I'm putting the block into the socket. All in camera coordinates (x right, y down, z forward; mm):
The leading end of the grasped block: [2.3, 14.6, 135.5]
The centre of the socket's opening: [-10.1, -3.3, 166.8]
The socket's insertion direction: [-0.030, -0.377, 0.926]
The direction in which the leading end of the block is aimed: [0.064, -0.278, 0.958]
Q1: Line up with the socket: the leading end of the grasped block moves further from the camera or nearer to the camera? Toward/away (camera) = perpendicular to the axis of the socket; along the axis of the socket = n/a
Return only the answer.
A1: nearer
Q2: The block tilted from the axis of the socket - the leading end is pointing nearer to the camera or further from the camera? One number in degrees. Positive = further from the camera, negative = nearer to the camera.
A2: 6.0
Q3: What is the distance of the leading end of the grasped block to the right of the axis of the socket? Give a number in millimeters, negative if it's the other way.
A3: 11.3
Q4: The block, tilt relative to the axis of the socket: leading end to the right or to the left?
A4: right
